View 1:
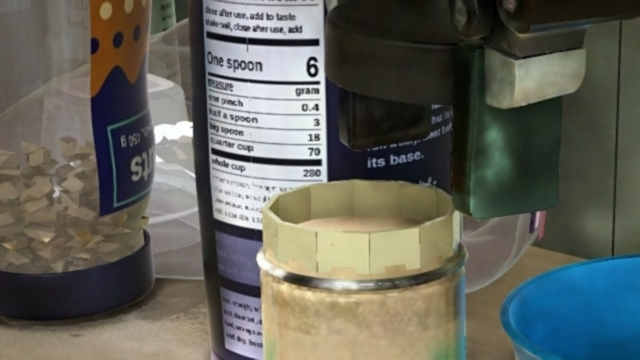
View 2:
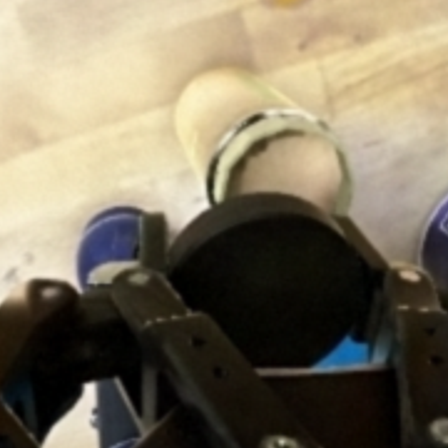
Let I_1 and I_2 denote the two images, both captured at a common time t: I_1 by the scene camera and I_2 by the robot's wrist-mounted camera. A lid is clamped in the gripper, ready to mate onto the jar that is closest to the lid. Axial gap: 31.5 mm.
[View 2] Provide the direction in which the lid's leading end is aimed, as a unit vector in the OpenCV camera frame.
[-0.02, -0.40, 0.92]

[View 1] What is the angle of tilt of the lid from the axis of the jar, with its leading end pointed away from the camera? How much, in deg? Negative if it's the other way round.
3

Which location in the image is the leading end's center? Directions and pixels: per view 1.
(440, 75)

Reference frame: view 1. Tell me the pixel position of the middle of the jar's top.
(360, 205)

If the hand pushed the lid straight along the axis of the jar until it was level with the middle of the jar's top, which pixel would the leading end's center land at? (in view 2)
(233, 228)

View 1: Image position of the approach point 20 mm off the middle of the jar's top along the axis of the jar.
(359, 118)

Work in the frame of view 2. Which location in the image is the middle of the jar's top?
(289, 193)

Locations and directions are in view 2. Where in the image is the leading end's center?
(258, 280)

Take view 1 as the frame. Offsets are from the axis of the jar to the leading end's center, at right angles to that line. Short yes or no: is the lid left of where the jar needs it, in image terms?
No

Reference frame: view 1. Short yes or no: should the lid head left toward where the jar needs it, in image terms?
Yes

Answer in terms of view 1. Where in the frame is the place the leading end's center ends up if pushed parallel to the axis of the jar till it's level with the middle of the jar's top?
(441, 216)

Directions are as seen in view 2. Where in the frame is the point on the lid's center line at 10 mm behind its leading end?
(264, 301)

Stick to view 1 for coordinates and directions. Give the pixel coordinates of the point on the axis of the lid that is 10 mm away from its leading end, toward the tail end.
(442, 30)

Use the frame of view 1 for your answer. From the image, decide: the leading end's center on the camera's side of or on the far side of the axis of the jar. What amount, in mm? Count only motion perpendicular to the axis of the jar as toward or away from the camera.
Camera's side, 9.5 mm

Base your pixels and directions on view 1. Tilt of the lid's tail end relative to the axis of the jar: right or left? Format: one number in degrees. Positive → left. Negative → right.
-3

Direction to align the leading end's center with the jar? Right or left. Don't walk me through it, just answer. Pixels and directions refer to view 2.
Right
